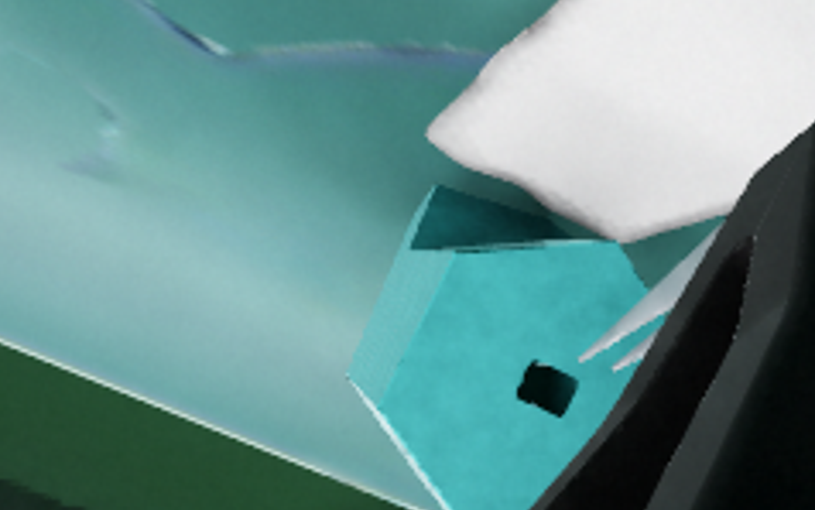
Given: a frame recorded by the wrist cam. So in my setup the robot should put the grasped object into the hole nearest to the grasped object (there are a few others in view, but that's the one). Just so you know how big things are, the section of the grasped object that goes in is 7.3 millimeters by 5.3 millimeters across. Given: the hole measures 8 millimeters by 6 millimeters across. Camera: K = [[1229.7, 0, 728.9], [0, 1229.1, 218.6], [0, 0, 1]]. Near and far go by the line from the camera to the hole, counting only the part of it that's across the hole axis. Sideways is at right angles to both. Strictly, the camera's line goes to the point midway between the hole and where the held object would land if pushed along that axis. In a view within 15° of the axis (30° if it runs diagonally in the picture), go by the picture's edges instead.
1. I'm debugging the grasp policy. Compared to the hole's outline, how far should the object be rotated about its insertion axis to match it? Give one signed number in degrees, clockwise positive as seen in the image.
10°
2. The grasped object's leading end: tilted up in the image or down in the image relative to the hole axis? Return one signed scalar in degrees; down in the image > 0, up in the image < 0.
+26
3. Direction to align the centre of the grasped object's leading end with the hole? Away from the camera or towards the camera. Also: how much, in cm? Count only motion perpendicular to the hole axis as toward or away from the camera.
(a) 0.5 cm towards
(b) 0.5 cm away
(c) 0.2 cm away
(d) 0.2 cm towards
a
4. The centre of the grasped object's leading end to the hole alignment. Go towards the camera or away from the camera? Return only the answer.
towards
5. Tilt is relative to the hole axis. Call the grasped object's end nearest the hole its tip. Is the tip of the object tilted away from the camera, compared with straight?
No
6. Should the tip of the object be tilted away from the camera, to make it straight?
Yes
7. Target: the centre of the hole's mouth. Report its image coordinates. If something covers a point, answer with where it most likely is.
(547, 388)
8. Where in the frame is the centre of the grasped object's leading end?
(597, 364)
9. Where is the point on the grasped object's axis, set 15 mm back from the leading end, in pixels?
(647, 327)
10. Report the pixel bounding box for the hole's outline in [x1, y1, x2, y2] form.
[513, 357, 581, 419]
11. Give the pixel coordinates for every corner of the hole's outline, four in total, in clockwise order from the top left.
(531, 357), (581, 380), (563, 419), (513, 397)
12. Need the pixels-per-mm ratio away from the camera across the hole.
6.9
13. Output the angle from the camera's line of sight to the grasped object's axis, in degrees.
33°
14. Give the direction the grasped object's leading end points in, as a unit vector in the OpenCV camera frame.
[-0.53, 0.41, 0.74]
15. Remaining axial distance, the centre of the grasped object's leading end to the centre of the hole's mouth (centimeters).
0.3 cm
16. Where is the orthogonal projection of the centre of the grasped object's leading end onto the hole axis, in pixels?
(552, 390)
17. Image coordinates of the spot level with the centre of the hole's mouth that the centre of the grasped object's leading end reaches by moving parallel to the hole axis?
(591, 362)
